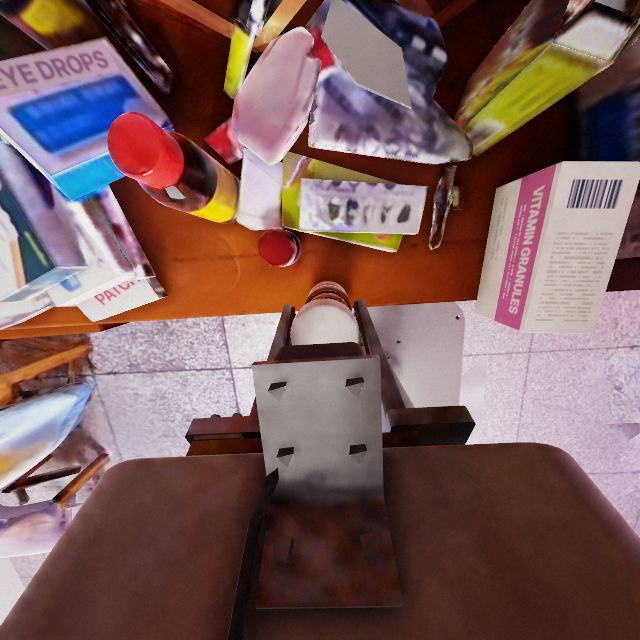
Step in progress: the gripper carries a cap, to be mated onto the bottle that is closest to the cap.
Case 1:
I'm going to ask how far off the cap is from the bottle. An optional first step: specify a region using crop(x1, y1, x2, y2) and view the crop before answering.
crop(260, 270, 370, 380)
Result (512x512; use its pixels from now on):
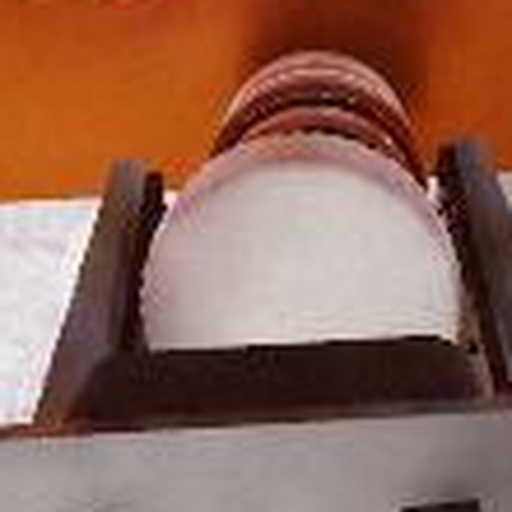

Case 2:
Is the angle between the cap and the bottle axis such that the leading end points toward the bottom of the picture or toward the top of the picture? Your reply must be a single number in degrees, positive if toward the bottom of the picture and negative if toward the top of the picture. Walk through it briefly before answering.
Leading end at (301, 279)
10 mm back along its center line: (301, 311)
If it were straight, that would be at (300, 304)
The difference has a component of 6.7 px toward the bottom of the picture
At about 8.4 px/mm, that's 6.7 / 8.4 = 0.8 mm
Its rear end leans asin(0.8 / 10) = 5° that way, so its leading end points toward the top of the picture
=> -5

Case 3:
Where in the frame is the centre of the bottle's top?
(315, 220)

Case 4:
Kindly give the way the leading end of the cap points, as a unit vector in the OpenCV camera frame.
[0.02, -0.32, 0.95]

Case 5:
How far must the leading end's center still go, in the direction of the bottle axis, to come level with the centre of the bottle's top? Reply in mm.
Hard to tell when looking along the axis: roughly 19 to 37 mm. A side view would settle it.

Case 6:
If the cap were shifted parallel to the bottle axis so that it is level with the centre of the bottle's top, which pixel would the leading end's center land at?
(304, 221)

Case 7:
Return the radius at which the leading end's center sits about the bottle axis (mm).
1.6

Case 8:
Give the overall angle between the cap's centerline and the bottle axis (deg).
5
